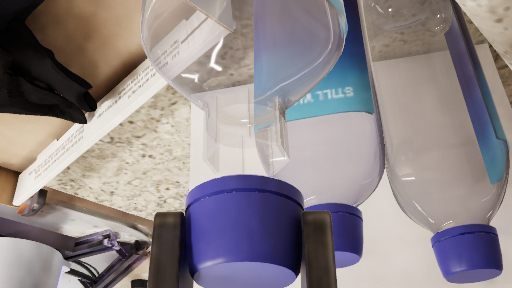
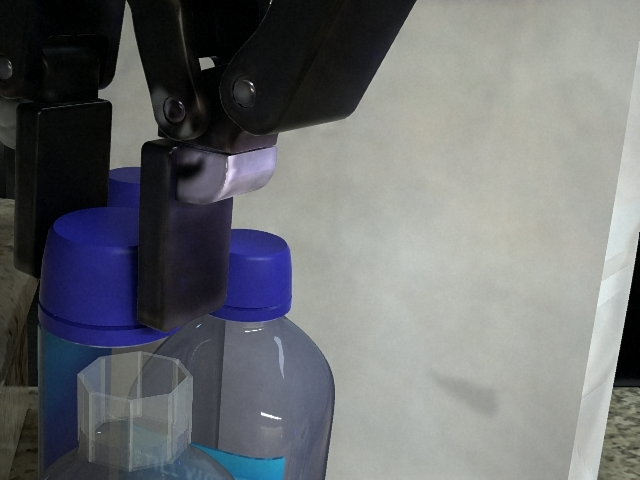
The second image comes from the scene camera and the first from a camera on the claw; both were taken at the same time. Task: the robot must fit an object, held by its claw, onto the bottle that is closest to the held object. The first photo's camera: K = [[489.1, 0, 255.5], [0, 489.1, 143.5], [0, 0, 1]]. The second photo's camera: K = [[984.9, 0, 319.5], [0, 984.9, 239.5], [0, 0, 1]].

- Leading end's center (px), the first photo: [244, 200]
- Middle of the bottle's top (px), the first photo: [246, 160]
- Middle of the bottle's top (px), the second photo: [135, 375]
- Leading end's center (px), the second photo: [113, 318]
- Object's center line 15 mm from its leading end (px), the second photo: [114, 254]
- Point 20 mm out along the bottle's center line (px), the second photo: [136, 294]
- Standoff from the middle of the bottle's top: 16.8 mm
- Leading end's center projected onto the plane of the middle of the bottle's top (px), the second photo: [113, 387]
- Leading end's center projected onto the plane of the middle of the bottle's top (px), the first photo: [243, 147]
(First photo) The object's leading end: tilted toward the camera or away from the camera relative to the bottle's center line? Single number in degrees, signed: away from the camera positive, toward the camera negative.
+1
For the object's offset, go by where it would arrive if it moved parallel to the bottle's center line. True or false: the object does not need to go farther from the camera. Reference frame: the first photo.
False
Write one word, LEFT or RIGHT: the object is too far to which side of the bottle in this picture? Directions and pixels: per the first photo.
LEFT
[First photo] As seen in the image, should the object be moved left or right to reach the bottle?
Right
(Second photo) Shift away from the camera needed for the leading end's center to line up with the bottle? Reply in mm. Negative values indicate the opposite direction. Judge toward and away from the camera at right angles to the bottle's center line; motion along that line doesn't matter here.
+5.7
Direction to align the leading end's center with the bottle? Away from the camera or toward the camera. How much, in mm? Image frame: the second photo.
Away, 5.7 mm
